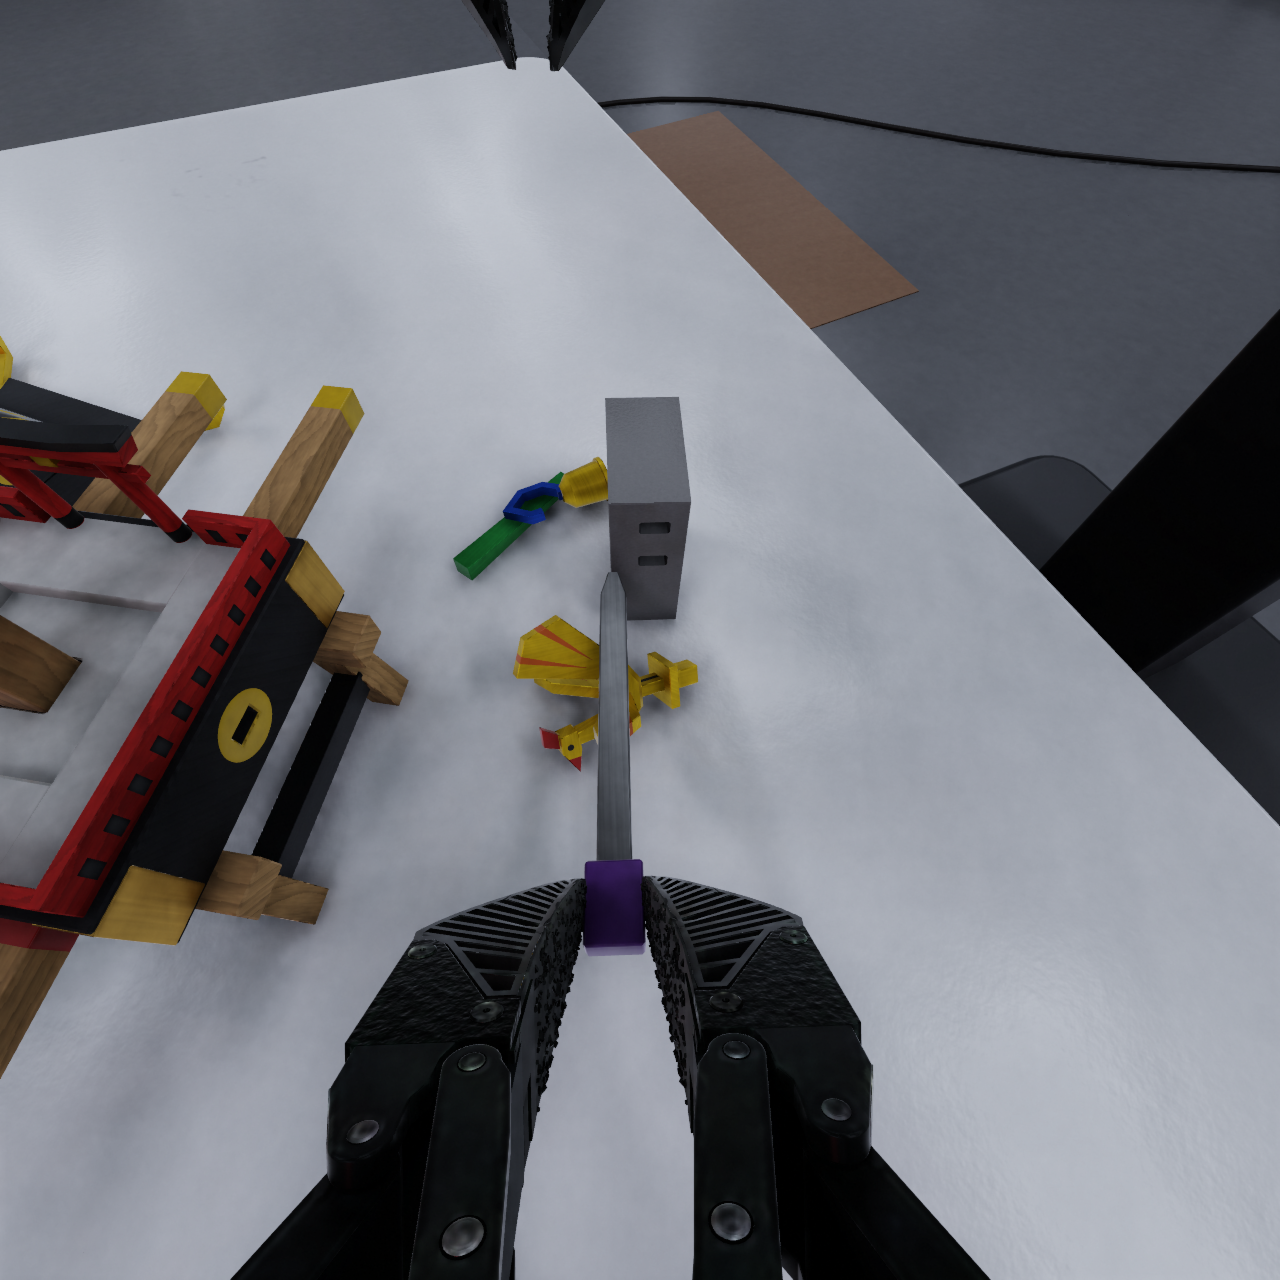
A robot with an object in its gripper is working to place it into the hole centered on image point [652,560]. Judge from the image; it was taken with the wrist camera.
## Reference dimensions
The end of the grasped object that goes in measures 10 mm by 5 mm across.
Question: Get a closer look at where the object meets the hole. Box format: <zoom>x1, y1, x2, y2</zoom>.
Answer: <zoom>540, 510, 730, 700</zoom>
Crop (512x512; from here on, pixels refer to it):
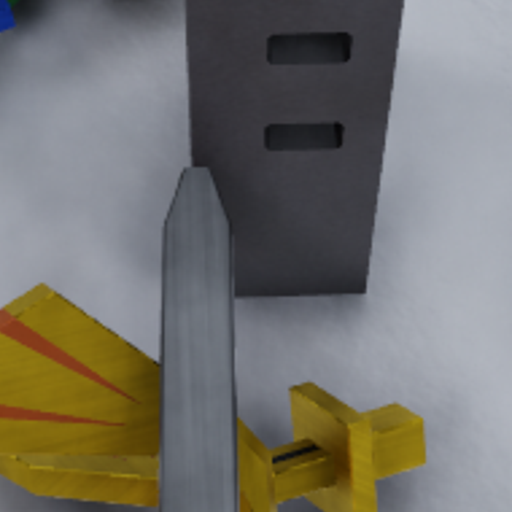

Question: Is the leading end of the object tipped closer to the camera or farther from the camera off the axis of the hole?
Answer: Farther

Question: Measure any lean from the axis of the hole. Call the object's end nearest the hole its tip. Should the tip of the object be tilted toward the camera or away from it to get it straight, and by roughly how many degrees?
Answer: Toward the camera, 9°

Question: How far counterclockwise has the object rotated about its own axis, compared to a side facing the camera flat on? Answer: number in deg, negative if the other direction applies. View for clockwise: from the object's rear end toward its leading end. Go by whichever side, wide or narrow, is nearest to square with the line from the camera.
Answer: +3

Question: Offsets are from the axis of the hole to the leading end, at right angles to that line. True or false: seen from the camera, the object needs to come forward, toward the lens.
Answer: True

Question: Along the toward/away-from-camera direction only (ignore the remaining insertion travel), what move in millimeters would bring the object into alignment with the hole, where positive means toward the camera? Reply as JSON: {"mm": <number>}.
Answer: {"mm": 6.5}

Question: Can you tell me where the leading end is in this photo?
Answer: x=197, y=175

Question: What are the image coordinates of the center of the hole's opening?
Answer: x=303, y=136

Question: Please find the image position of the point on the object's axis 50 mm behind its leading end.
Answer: x=198, y=454

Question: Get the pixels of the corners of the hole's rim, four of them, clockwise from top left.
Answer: x=265, y=124, x=344, y=122, x=341, y=148, x=264, y=151

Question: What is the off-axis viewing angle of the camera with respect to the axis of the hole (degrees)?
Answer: 53°

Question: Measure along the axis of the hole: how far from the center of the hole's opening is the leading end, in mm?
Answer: 1.2 mm

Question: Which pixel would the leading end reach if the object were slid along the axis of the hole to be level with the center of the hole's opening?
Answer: x=197, y=169

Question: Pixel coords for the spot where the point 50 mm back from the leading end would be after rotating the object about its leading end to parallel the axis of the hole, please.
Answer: x=207, y=484

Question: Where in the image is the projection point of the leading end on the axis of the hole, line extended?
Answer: x=304, y=143
